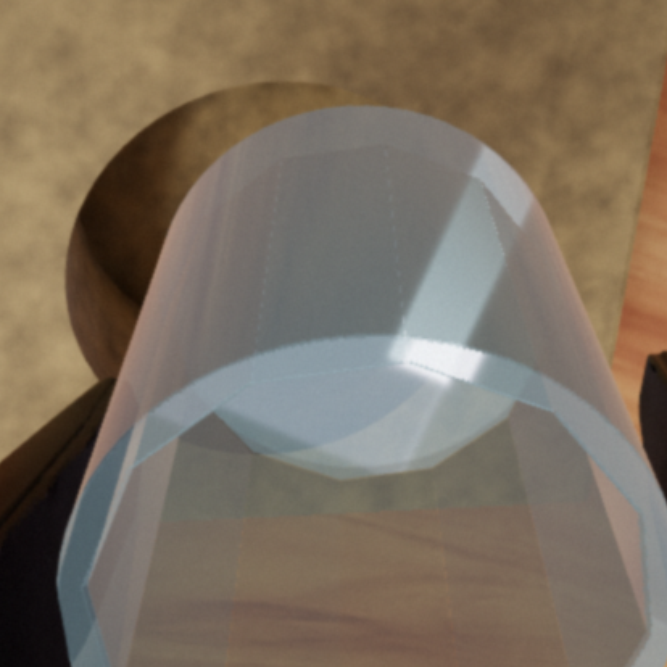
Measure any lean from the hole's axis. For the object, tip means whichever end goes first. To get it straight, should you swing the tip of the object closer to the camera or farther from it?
closer
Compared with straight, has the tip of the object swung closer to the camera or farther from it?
farther
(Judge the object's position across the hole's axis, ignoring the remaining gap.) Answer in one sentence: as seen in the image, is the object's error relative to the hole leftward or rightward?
Its error is rightward.
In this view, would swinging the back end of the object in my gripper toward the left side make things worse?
Yes
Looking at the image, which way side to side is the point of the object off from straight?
Right
